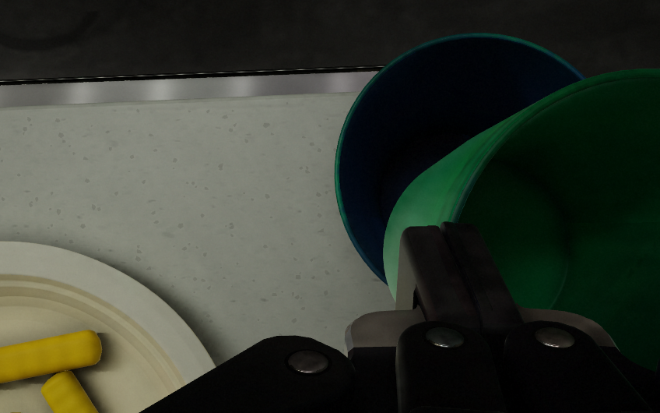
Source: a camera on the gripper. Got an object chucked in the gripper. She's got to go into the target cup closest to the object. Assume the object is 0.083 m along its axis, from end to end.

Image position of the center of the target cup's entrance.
(479, 173)
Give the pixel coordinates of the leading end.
(477, 251)
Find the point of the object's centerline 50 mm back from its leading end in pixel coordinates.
(566, 272)
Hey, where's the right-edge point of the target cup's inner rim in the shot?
(623, 172)
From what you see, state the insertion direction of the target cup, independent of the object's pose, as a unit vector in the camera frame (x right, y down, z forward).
[0.08, 0.12, 0.99]
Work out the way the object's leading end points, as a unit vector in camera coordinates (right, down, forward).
[-0.15, 0.00, 0.99]
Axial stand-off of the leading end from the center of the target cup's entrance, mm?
Hard to tell from nearly end-on: about 0 to 16 mm. A side view would settle it.
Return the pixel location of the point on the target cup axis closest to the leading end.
(484, 170)
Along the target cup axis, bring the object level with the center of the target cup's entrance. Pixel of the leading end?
(473, 252)
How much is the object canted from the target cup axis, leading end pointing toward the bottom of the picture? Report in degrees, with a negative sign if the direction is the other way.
-7
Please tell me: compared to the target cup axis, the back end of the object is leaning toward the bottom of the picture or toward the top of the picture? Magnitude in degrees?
down, 7°
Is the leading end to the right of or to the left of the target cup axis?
left
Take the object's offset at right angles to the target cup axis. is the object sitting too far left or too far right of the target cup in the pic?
too far left
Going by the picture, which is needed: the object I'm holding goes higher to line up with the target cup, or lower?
higher
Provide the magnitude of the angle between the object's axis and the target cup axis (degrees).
15°
